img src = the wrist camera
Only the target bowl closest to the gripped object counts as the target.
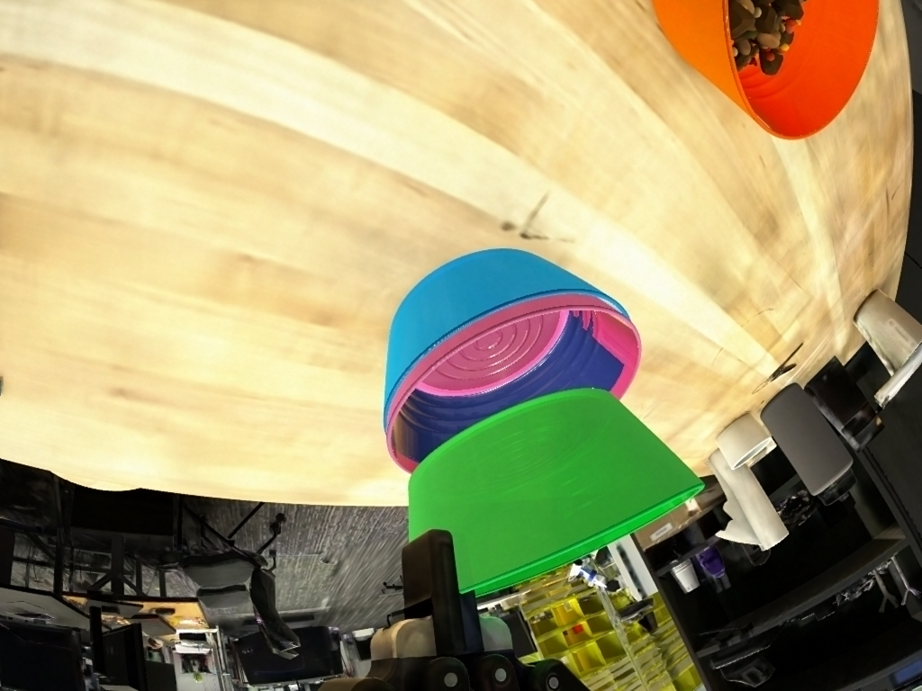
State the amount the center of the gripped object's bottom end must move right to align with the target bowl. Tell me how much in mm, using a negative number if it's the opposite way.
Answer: 10
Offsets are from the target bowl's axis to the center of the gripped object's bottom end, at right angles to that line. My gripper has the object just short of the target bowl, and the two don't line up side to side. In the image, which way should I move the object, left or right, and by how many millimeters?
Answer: Right, 10 mm
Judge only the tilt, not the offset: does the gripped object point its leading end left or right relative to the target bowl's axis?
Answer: Right
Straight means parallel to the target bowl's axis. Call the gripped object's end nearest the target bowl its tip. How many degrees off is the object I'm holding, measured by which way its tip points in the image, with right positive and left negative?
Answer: 2°
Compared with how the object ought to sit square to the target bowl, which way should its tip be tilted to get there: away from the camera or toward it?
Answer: Away from the camera
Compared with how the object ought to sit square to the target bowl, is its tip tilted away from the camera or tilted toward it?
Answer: Toward it
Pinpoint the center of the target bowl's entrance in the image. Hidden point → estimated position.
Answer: [524, 413]
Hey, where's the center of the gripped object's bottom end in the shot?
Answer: [516, 450]
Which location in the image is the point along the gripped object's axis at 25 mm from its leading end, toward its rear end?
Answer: [540, 504]
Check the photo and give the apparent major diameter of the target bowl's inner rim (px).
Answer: 269
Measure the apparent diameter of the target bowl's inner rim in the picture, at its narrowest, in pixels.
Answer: 134
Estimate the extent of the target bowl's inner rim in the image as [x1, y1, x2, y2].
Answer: [392, 309, 638, 481]
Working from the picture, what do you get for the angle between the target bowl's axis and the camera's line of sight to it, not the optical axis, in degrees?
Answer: 62
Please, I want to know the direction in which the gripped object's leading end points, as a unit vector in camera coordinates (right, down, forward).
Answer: [-0.32, -0.76, 0.57]
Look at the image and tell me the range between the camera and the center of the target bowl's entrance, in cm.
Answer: 18.4 cm
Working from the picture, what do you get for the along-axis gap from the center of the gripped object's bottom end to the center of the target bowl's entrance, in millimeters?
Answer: 14
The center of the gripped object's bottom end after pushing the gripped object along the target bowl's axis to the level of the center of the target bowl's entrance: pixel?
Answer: [504, 423]
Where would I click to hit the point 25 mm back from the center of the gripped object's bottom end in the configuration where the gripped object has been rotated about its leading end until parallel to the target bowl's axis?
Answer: [540, 502]
